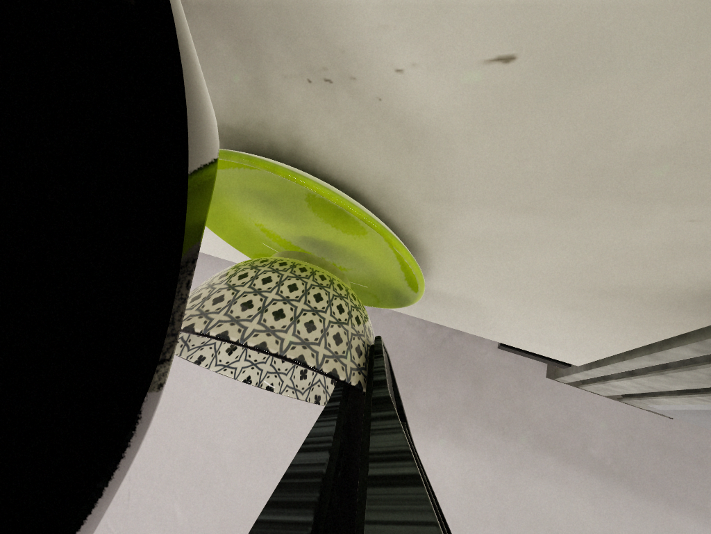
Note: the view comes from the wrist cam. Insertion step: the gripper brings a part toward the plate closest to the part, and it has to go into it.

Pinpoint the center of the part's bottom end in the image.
(309,277)
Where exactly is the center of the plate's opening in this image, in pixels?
(299,255)
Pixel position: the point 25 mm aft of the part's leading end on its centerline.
(295,313)
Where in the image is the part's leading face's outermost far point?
(301,293)
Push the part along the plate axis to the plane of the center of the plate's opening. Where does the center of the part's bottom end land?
(315,266)
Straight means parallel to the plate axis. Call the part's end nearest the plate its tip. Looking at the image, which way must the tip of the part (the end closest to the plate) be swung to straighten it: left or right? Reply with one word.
right
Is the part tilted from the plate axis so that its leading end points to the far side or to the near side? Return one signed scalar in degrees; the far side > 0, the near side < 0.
14
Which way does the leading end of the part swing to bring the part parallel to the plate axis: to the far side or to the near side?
Near side
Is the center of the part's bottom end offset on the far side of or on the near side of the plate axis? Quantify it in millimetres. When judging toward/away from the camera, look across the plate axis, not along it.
Far side, 6 mm
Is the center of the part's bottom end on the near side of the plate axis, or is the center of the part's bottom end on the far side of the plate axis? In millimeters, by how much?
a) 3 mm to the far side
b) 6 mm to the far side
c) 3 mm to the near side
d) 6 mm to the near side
b
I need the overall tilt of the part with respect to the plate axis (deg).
14 degrees
